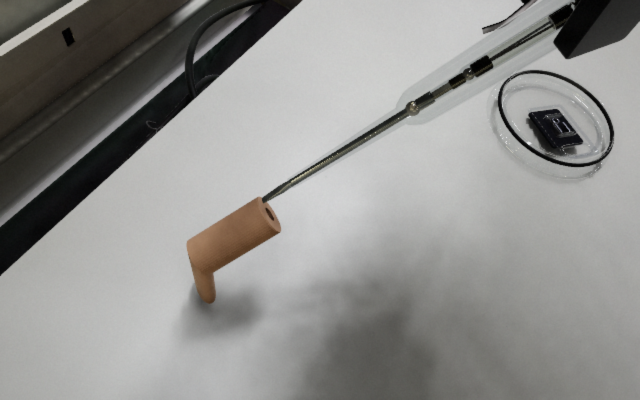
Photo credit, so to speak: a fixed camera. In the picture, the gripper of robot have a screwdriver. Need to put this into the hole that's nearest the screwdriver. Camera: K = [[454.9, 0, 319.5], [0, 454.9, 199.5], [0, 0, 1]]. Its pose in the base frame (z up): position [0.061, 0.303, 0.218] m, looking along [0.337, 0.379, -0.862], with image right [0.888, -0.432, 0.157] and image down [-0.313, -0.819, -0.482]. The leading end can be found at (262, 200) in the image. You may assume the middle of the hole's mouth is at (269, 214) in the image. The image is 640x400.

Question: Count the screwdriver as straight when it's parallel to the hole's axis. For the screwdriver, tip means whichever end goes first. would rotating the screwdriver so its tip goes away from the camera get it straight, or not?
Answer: no

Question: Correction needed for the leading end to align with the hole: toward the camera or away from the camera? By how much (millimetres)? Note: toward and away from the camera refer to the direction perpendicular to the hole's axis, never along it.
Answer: 5 mm away

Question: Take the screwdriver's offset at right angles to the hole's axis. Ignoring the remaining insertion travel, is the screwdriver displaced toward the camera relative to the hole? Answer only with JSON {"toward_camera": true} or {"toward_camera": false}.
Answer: {"toward_camera": true}

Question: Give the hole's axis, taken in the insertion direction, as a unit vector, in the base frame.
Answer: [-0.87, 0.00, -0.50]

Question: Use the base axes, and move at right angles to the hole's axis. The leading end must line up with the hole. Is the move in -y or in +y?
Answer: -y

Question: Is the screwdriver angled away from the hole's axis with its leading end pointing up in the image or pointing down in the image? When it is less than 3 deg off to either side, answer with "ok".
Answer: ok

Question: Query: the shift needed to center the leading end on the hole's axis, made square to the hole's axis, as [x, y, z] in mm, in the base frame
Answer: [3.4, -3.3, -6.0]

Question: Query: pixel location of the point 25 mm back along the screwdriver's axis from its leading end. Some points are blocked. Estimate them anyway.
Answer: (315, 168)

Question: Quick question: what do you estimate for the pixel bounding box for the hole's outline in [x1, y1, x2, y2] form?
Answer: [265, 207, 274, 220]

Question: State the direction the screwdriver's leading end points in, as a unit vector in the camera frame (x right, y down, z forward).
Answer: [-0.82, 0.48, 0.32]

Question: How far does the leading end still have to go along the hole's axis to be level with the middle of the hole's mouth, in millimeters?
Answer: 2 mm

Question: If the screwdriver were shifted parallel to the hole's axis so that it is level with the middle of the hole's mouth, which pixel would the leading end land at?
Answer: (259, 202)
